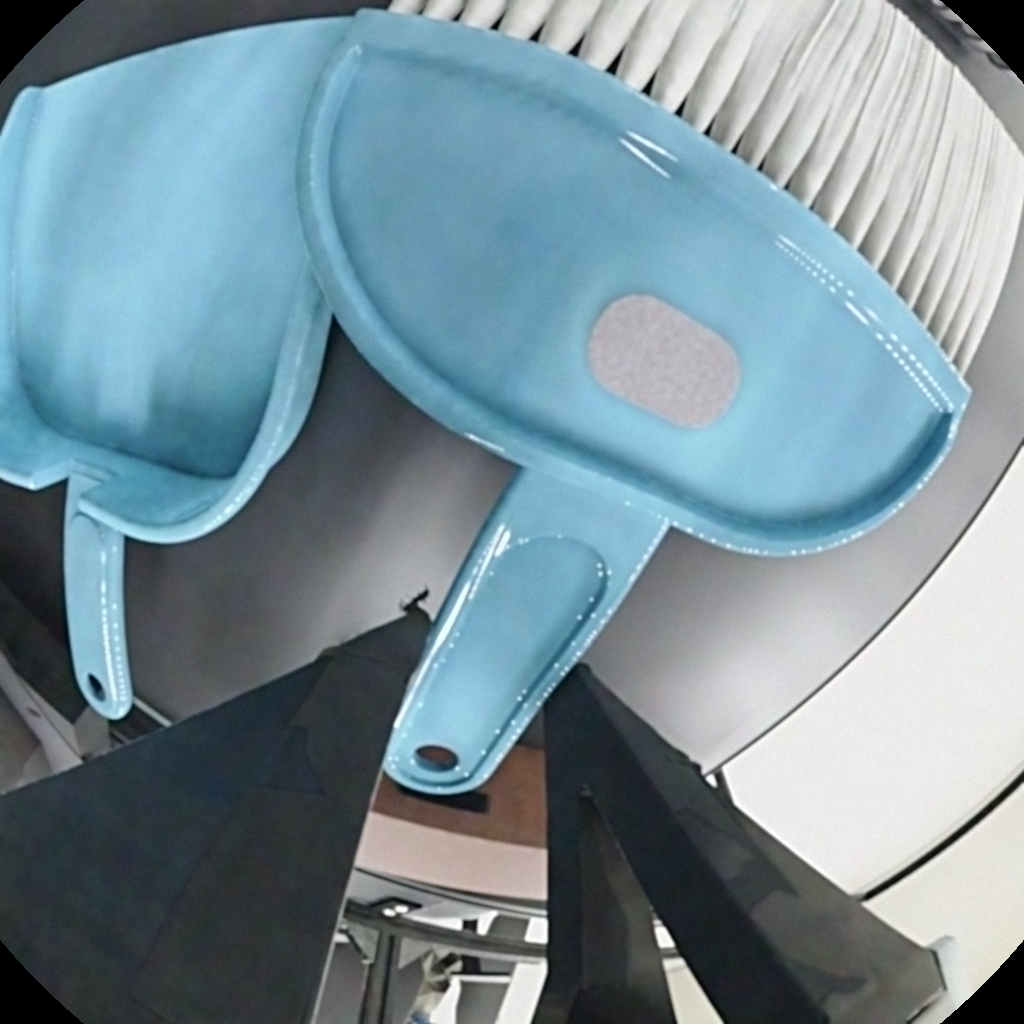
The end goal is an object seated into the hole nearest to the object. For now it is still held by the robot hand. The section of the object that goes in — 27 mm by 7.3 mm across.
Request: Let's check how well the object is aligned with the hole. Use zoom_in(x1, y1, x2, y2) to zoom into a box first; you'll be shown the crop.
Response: zoom_in(50, 454, 620, 1024)
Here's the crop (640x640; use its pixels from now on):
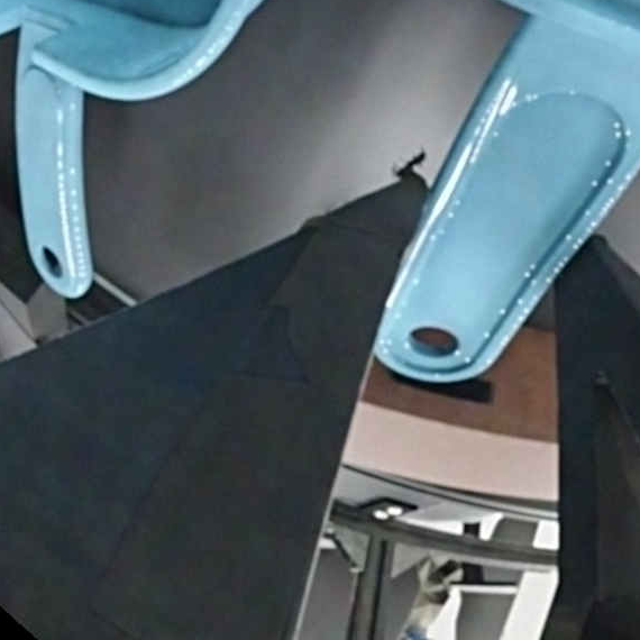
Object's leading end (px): [412, 366]
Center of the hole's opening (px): [442, 382]
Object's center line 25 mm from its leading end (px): [453, 306]
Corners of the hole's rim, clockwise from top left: [396, 357], [491, 381], [489, 405], [390, 381]
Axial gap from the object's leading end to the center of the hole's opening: 24 mm
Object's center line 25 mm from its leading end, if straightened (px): [443, 306]
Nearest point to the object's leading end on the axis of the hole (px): [470, 339]
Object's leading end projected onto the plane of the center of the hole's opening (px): [390, 406]

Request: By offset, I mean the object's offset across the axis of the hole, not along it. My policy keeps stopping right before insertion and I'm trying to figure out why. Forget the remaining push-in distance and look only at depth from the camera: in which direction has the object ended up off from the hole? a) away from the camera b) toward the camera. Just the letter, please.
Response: b

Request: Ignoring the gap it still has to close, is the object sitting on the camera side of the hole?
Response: Yes

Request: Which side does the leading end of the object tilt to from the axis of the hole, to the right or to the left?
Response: Left

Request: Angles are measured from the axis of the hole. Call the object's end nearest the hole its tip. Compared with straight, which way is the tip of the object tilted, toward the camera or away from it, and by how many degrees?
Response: Toward the camera, 3°

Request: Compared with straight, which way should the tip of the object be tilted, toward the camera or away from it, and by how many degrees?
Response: Away from the camera, 3°
